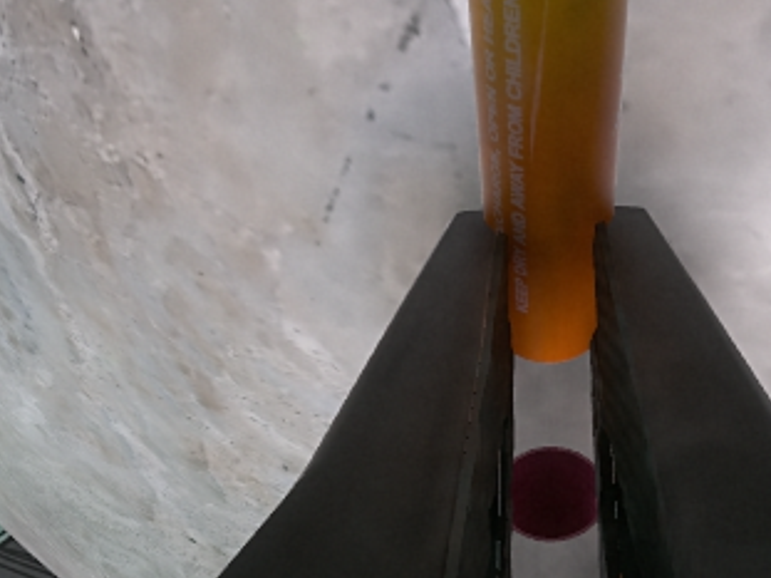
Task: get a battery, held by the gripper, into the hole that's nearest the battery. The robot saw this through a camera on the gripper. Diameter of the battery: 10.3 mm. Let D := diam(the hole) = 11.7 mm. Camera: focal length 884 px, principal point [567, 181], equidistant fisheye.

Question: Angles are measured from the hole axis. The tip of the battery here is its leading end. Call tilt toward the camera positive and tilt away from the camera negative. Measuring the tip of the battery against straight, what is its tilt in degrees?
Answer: -4.5°
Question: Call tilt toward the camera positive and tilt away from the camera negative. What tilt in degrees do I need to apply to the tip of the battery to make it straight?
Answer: +4.5°
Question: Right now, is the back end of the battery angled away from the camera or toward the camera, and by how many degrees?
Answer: Toward the camera, 4.5 degrees
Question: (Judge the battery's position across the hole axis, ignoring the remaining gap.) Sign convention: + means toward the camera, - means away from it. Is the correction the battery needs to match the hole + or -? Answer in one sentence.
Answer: The correction is +.
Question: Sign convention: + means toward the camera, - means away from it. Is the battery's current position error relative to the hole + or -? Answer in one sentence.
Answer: The error is -.
